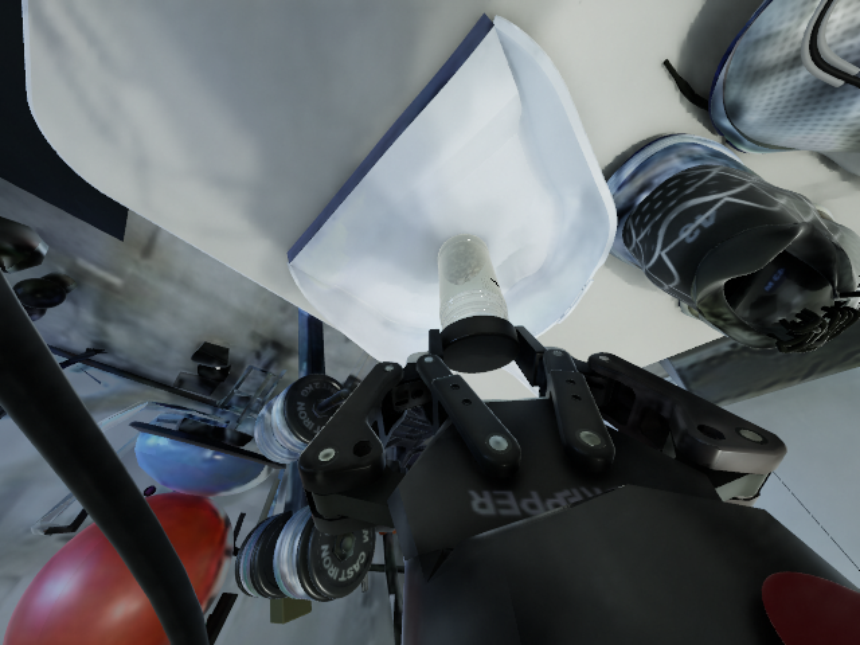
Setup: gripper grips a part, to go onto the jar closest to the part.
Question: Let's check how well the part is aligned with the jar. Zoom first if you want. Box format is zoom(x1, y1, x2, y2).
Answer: zoom(410, 260, 550, 400)
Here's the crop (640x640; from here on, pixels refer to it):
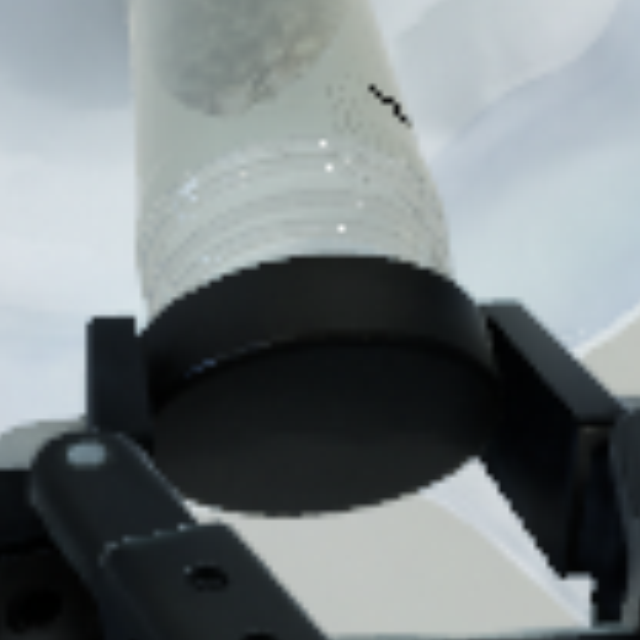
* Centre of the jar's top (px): [304, 335]
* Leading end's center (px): [303, 360]
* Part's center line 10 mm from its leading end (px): [314, 421]
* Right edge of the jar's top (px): [456, 311]
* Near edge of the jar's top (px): [284, 225]
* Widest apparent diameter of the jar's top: 301 px
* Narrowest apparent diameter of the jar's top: 204 px
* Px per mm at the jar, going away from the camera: 4.7
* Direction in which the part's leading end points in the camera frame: [-0.03, -0.80, 0.60]
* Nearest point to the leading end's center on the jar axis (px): [309, 363]
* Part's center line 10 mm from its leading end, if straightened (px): [313, 413]

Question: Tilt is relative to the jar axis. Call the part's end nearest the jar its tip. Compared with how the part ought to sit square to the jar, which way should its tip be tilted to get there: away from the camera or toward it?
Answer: Away from the camera

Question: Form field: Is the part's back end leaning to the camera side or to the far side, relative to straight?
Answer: The back end leans 10° to the far side.
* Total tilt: 10°
